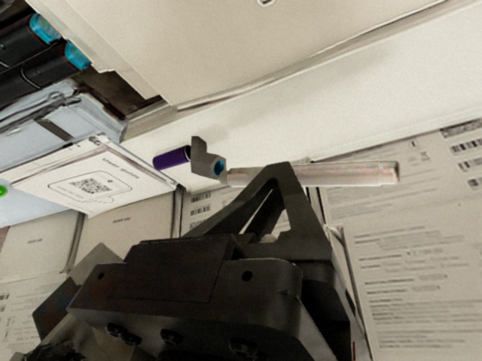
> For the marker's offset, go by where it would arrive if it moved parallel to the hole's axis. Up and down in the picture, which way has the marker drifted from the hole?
Down

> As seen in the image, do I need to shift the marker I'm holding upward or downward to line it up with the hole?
upward

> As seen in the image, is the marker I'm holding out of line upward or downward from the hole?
downward

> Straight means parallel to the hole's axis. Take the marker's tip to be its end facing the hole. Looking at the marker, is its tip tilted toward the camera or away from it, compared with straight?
away

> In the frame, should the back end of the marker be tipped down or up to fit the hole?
down

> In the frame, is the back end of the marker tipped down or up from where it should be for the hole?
up

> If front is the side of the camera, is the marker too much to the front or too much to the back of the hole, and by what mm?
Too much to the front, 2.3 mm.
